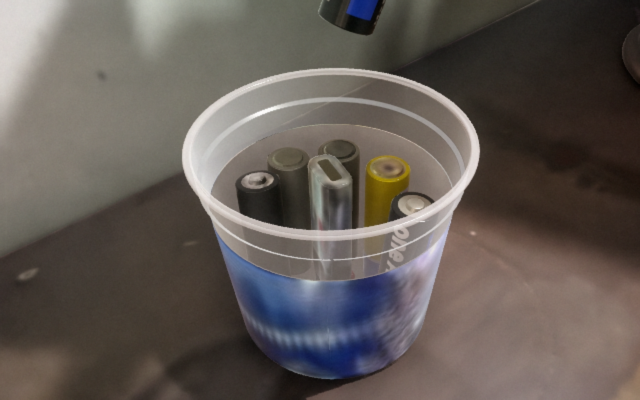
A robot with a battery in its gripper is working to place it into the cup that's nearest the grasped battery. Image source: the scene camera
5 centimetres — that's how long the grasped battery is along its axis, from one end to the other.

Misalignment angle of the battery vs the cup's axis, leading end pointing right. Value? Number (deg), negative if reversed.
-21.3
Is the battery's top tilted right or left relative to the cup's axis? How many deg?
Right, 21.3°
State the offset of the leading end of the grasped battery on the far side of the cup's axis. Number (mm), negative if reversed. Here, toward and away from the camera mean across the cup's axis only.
0
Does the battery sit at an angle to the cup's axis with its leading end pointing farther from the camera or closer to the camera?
Closer
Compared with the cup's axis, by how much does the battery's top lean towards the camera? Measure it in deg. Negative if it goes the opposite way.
-9.8
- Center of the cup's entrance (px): (329, 135)
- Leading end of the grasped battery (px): (344, 25)
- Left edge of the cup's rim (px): (192, 137)
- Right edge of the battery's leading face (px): (371, 35)
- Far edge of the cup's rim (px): (329, 71)
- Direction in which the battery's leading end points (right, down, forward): [-0.34, 0.81, 0.48]
